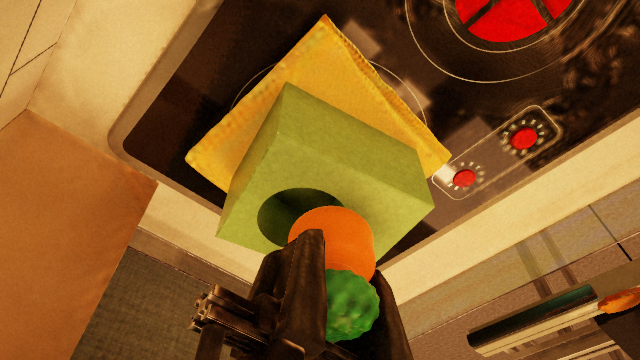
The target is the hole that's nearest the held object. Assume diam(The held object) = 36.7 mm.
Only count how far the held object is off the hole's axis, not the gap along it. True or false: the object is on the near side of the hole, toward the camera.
False
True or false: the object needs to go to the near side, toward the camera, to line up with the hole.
True
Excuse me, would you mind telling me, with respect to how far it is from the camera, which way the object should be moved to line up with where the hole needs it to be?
Nearer the camera
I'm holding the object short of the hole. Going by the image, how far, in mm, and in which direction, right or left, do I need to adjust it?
12 mm, left
